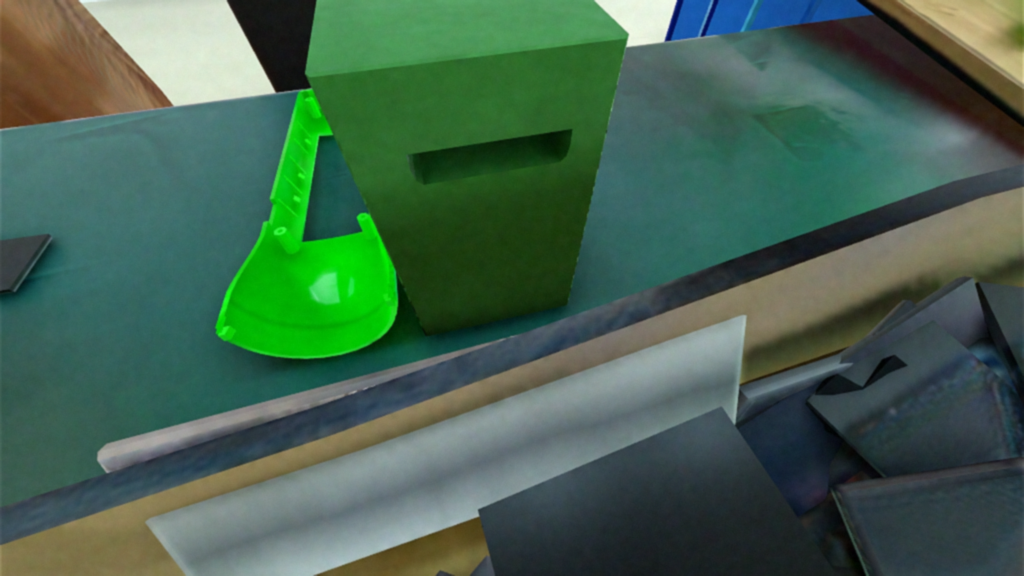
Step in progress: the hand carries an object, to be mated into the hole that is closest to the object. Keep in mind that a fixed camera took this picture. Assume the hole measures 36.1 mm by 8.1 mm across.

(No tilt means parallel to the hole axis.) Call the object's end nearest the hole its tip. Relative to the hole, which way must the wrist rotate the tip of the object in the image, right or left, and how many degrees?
Right, 6 degrees

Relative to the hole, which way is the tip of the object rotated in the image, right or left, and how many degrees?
Left, 6 degrees

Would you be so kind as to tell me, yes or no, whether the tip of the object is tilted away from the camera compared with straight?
No

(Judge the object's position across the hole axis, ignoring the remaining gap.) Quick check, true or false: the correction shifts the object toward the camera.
False

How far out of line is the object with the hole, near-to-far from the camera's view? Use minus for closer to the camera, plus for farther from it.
-2.8 mm
